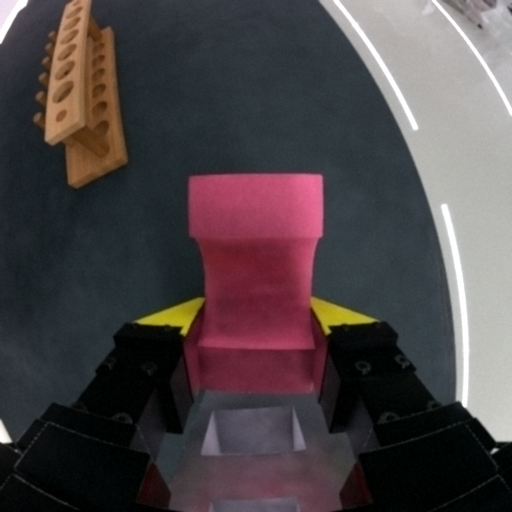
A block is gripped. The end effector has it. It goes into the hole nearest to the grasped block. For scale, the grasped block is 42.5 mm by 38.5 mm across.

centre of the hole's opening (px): [252, 428]
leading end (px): [257, 366]
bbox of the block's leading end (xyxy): [199, 345, 311, 392]
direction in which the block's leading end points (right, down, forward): [0.00, 0.99, 0.13]
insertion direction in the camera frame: [0.07, 1.00, -0.05]
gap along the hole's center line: 35.8 mm
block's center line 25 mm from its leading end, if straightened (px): [253, 311]
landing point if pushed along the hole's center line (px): [262, 431]

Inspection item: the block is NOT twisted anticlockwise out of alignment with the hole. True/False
True

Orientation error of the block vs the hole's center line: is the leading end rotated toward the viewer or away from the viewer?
away

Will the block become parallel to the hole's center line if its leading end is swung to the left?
no

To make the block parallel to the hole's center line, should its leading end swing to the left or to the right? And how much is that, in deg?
right, 3.5°

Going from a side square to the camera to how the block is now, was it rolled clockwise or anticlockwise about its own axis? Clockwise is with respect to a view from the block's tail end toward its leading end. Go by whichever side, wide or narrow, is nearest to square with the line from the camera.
clockwise

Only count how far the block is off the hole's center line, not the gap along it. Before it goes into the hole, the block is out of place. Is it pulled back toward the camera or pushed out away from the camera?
Pulled back

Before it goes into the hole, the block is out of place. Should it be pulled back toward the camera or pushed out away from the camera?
Pushed out

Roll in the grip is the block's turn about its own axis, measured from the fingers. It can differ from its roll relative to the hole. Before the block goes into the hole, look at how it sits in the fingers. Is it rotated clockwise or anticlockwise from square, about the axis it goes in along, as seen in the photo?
It's rotated clockwise from square.

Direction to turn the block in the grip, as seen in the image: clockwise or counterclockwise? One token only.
counterclockwise
